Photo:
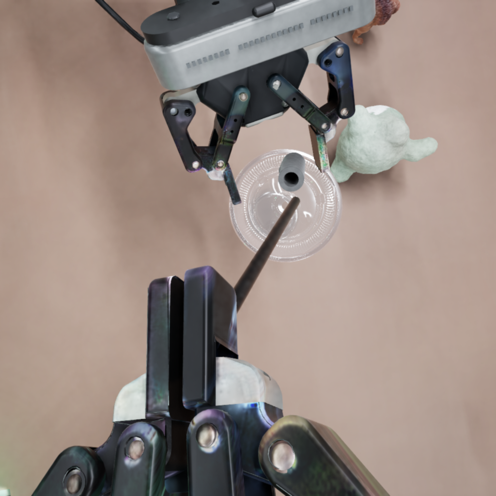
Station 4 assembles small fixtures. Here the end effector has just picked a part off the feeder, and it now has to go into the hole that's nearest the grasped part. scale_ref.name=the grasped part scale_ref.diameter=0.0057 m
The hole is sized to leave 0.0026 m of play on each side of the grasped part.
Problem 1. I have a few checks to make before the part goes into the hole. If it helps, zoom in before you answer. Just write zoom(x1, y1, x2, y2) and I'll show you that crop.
zoom(250, 130, 350, 230)
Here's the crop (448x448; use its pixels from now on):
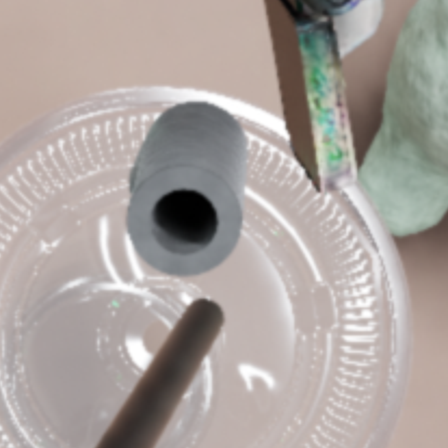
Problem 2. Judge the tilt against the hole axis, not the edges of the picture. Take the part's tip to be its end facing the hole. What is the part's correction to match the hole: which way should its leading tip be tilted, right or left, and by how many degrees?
Left, 7 degrees
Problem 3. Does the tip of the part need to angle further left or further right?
Further left
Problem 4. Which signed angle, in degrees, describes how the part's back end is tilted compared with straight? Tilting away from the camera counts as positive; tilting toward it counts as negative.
-4°
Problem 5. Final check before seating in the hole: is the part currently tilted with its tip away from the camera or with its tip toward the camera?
It is tilted with its tip 4° away from the camera.
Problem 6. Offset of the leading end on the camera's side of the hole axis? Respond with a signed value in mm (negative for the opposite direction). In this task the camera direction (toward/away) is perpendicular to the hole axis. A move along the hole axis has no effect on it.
2
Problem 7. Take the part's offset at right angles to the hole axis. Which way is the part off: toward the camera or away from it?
Toward the camera, 2 mm.
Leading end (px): (203, 318)
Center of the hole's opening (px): (183, 222)
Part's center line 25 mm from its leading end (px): (174, 366)
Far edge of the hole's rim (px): (179, 254)
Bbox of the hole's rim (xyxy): [150, 189, 217, 254]
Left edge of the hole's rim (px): (150, 217)
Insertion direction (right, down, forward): [0.13, -0.42, 0.90]
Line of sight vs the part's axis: 16°
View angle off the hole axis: 17°
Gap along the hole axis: 51 mm
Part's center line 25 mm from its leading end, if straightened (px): (195, 383)
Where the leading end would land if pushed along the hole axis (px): (216, 214)
